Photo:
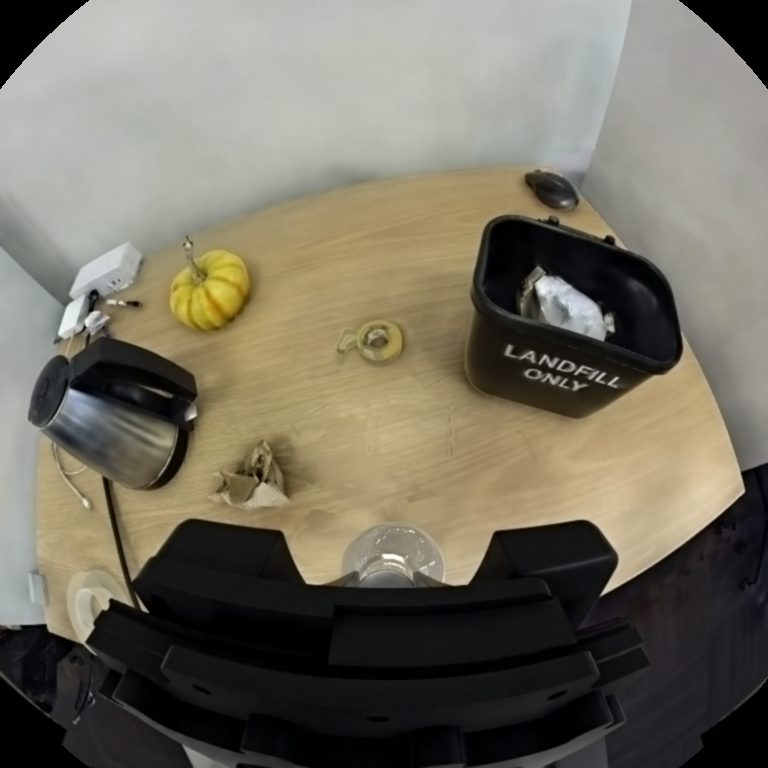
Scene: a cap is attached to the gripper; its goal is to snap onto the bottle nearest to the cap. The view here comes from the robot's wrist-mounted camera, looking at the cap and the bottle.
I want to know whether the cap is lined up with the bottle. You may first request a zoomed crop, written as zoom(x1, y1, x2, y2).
zoom(330, 550, 440, 660)
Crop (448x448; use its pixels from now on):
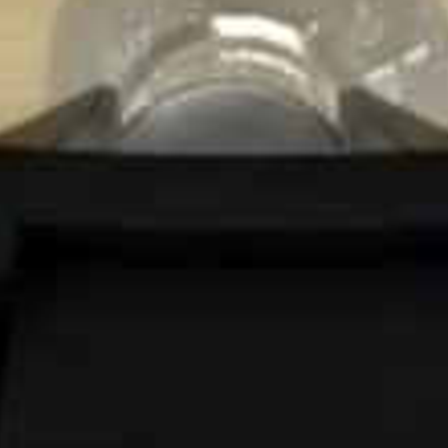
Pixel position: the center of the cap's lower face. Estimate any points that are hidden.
(227,198)
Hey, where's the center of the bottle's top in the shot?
(229,151)
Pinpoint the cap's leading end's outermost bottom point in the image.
(227,318)
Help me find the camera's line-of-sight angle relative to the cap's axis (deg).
5
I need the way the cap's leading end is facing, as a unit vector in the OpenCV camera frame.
[0.01, 0.53, 0.85]
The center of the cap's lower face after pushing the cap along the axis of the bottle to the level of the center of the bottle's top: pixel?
(229,194)
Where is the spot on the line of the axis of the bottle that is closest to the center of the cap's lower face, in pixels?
(227,155)
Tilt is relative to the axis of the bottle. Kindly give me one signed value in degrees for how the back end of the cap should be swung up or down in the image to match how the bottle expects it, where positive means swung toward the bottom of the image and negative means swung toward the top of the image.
+8°
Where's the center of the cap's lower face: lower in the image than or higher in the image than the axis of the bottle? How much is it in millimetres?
5.2 mm lower
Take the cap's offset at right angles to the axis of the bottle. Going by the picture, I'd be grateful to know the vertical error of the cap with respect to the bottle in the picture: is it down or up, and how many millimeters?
Down, 5.2 mm
